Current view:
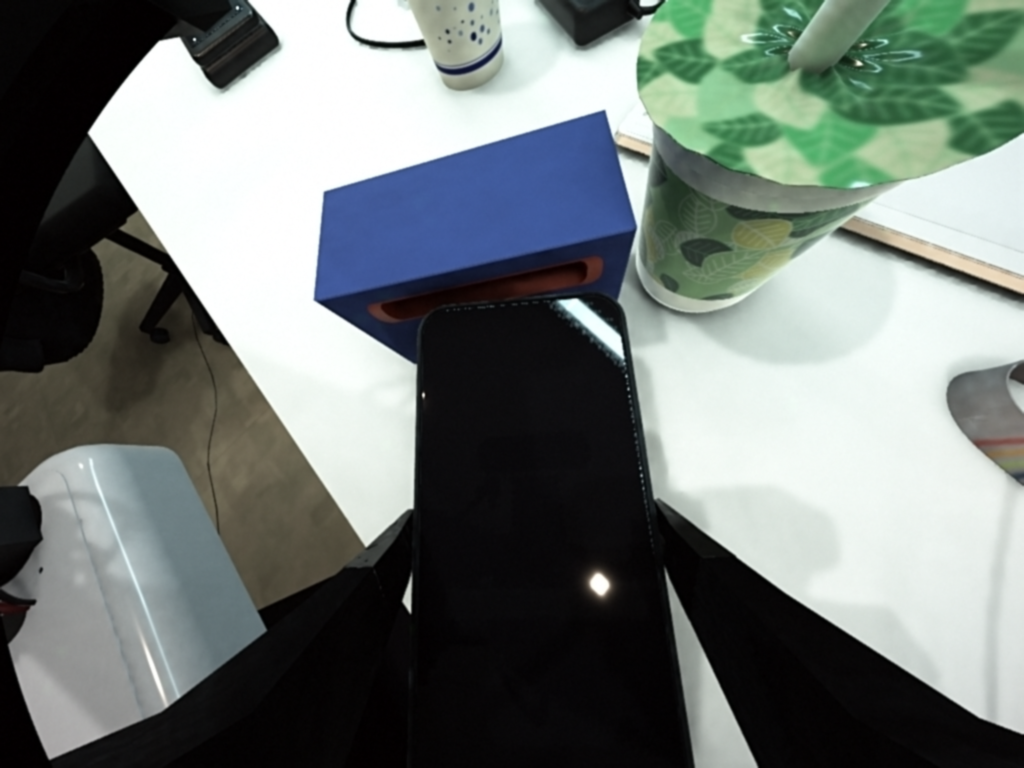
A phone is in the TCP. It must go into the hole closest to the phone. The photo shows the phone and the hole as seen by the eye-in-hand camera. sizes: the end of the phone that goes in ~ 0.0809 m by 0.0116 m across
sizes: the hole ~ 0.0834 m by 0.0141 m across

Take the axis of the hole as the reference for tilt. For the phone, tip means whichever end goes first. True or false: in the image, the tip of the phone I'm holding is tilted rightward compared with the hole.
True

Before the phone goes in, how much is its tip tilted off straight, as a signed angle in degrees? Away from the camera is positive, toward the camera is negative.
-3°

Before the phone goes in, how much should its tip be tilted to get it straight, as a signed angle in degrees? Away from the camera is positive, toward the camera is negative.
+3°

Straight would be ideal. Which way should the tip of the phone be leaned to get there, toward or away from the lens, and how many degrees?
Away from the lens, 3°

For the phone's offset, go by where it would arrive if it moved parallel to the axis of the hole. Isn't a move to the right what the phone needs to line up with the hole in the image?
No

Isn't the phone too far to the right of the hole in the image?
Yes

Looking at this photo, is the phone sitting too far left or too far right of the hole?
It's sitting too far right.

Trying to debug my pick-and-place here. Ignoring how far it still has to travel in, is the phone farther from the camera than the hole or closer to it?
Farther

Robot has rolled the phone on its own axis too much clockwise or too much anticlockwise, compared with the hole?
clockwise
